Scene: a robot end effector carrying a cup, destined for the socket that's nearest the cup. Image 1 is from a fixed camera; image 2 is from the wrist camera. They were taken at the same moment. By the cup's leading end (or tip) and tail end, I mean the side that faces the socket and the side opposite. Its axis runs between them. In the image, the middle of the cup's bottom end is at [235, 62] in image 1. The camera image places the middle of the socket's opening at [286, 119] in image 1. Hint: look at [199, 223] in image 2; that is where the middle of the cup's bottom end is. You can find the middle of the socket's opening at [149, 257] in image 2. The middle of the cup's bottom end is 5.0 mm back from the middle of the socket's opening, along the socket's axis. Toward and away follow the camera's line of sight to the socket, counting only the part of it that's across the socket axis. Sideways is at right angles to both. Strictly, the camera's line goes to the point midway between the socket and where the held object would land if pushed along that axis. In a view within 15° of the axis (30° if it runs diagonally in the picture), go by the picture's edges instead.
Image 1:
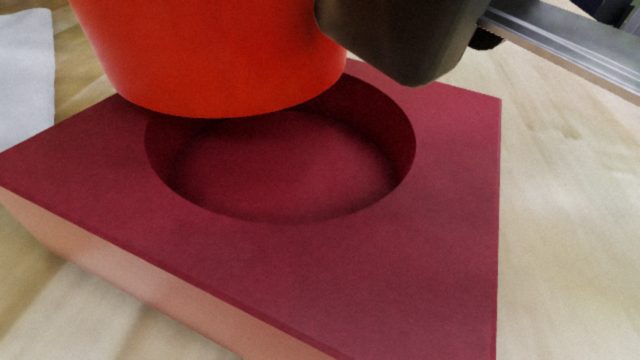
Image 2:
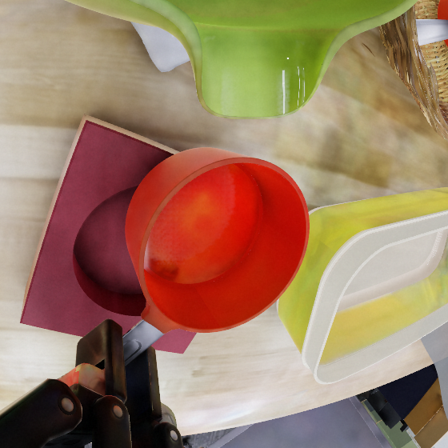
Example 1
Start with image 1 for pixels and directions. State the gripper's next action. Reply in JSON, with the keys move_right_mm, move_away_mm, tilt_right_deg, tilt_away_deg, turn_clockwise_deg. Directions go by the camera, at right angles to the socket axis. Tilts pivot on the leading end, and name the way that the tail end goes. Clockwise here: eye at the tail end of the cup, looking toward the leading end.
{"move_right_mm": 14.3, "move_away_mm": -25.5, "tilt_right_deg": 3, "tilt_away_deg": -3, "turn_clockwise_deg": 0}
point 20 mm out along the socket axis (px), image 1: [287, 48]
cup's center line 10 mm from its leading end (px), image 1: [229, 28]
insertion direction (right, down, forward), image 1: [-0.08, 0.70, 0.71]
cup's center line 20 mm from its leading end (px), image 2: [218, 240]
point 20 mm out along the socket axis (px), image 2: [158, 280]
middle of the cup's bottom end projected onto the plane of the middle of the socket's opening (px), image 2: [196, 218]
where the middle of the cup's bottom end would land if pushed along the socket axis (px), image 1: [236, 76]

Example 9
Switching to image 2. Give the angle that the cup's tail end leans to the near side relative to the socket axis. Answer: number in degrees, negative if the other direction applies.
1
